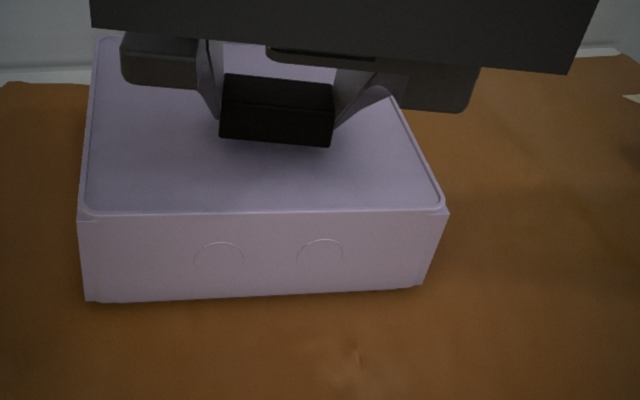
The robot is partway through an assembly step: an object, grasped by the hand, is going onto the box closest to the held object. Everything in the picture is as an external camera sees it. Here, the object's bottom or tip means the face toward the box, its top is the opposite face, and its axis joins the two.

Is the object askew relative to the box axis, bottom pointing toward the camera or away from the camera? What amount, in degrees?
Toward, 1°

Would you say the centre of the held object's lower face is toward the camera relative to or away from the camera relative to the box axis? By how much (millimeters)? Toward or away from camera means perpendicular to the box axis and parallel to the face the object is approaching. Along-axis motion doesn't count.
Toward, 14.3 mm

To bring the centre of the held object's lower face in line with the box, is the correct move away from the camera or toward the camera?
Away

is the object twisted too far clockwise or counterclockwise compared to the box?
clockwise

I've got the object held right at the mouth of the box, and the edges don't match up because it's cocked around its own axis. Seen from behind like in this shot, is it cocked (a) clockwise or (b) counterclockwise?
a
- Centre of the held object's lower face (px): x=274, y=128
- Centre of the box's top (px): x=255, y=114
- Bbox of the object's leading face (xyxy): [217, 108, 330, 150]
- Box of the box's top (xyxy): [82, 37, 444, 214]
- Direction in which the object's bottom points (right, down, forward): [-0.15, 0.76, 0.63]
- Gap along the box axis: 3.2 mm
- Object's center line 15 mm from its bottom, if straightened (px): x=278, y=101
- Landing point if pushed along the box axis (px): x=273, y=134
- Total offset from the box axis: 17.3 mm
